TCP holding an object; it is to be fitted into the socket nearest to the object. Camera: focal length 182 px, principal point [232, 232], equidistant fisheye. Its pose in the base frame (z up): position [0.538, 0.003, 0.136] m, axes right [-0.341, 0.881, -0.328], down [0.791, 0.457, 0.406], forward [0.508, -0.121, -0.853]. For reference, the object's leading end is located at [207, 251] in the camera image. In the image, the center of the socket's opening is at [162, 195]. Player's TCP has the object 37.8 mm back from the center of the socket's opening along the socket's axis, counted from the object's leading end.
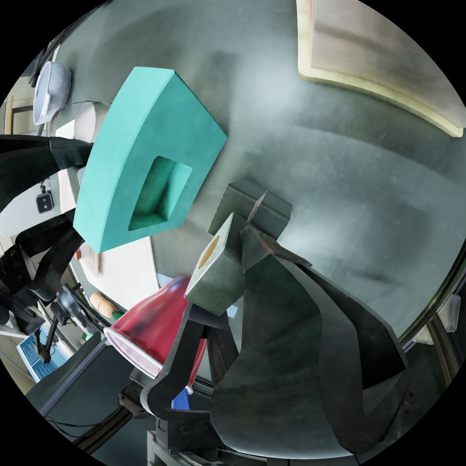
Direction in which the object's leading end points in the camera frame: [-0.82, -0.55, -0.16]
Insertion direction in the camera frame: [-0.85, -0.52, 0.08]
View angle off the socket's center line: 60°
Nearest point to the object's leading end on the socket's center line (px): [220, 230]
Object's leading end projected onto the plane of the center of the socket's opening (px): [150, 213]
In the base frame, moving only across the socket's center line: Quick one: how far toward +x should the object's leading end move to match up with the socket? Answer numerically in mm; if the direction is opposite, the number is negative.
-9.0
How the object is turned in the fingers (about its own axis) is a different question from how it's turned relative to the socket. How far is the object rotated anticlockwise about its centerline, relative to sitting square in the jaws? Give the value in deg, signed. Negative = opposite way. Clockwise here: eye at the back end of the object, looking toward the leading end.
-1
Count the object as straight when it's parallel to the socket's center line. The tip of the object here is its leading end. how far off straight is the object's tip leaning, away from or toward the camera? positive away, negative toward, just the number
-14°
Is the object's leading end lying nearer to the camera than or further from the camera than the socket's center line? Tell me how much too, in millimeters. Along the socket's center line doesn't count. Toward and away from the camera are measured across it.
Nearer, 0.9 mm
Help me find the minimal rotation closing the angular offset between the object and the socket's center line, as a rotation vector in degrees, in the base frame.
[11, -1, 9]
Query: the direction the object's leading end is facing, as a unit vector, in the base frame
[-0.23, -0.95, 0.19]
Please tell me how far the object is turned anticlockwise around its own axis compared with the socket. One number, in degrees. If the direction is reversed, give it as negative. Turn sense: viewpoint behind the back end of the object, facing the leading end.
12
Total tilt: 14°
